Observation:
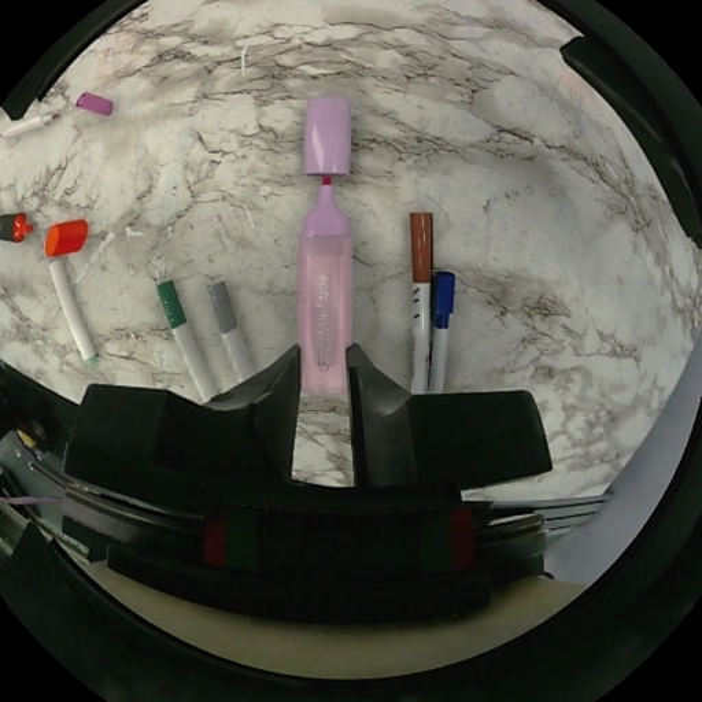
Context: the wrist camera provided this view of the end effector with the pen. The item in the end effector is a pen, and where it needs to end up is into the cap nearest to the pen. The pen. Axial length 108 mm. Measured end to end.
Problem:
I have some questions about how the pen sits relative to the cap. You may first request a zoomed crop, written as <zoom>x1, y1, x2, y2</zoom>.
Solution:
<zoom>240, 150, 380, 290</zoom>
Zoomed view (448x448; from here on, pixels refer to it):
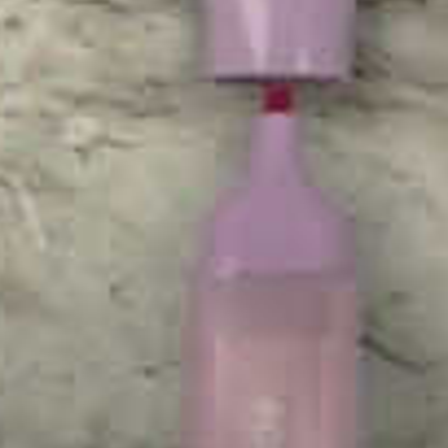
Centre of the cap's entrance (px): [278, 80]
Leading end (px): [279, 85]
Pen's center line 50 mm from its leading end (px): [272, 404]
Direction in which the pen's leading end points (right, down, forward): [0.02, -0.97, -0.26]
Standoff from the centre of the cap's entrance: 2.5 mm
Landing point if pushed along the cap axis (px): [279, 69]
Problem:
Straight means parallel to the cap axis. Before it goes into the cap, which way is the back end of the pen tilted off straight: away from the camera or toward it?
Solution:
The back end is tilted 12.5° toward the camera.
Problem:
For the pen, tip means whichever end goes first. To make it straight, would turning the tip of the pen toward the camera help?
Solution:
Yes
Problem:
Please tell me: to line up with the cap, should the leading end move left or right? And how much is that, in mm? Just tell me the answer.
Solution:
Left, 0.1 mm
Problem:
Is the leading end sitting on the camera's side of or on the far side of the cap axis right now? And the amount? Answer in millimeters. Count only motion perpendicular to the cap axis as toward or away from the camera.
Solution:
Unclear from this view: probably between 22.0 mm to the camera's side and 5.0 mm to the far side. A closer look or another angle would help.
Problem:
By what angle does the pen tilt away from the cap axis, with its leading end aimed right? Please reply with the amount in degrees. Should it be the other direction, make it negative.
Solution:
0.3
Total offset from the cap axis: 14.1 mm
